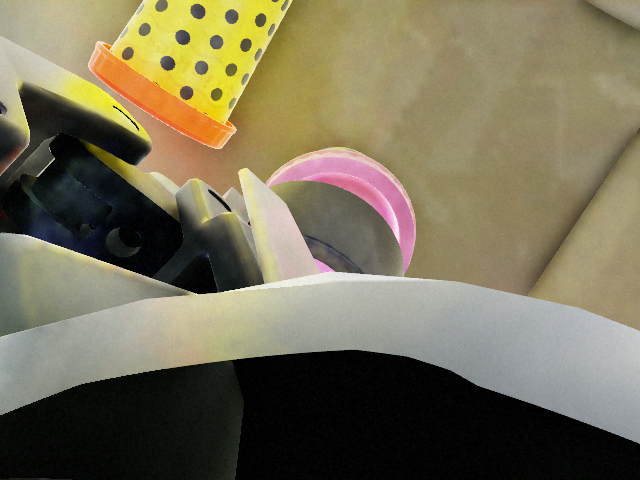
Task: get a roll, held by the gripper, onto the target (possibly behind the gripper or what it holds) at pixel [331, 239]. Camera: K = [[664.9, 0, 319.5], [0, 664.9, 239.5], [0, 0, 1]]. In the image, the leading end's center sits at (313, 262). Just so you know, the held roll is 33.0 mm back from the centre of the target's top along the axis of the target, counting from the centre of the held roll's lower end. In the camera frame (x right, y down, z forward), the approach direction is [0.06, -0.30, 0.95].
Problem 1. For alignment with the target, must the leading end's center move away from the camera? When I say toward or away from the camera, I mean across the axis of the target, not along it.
Yes
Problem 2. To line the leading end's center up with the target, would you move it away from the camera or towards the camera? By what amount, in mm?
3.7 mm away
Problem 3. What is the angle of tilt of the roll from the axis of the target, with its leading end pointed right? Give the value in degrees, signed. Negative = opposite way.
+9
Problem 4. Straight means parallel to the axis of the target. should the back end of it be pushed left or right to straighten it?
right
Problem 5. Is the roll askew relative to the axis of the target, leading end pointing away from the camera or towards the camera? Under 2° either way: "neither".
Towards
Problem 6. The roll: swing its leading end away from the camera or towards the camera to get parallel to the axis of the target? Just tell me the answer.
Away
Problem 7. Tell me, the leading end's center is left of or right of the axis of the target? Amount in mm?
3.9 mm left
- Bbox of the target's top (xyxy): [250, 158, 414, 315]
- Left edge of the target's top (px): (250, 225)
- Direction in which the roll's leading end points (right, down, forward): [0.24, -0.47, 0.85]
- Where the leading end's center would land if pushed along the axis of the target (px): (321, 225)
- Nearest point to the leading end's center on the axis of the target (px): (326, 278)
